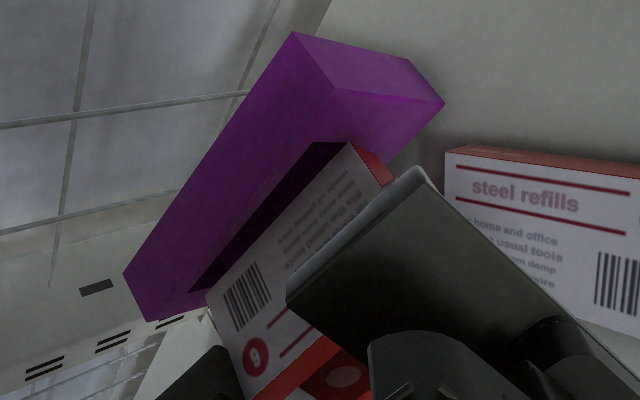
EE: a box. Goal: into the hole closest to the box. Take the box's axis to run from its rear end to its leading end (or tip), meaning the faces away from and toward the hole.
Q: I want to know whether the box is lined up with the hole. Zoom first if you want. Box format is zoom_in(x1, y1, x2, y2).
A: zoom_in(140, 30, 470, 360)
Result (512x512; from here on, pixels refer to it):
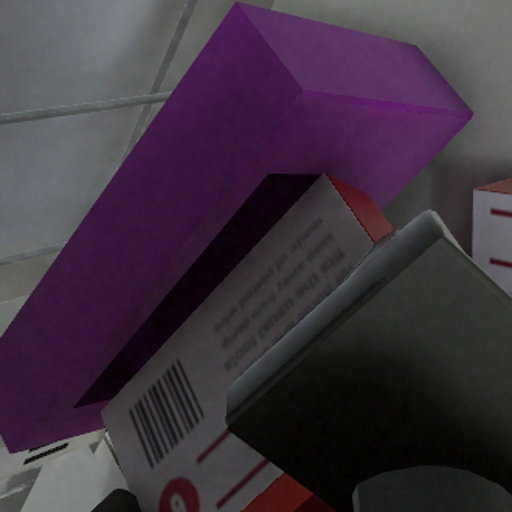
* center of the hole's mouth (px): (191, 300)
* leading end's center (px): (227, 307)
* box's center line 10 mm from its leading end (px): (249, 347)
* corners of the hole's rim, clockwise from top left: (268, 173), (328, 174), (134, 393), (71, 409)
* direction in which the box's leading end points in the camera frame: [-0.41, -0.70, 0.58]
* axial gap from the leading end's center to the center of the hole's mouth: 4.9 mm
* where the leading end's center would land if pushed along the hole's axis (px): (214, 286)

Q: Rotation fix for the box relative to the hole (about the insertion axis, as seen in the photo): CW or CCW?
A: CCW

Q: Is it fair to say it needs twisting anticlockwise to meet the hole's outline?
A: Yes

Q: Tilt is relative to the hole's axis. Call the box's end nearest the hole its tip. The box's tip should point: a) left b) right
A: a

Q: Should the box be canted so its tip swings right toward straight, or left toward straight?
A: Left

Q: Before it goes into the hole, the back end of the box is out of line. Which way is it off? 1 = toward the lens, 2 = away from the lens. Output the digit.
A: 1
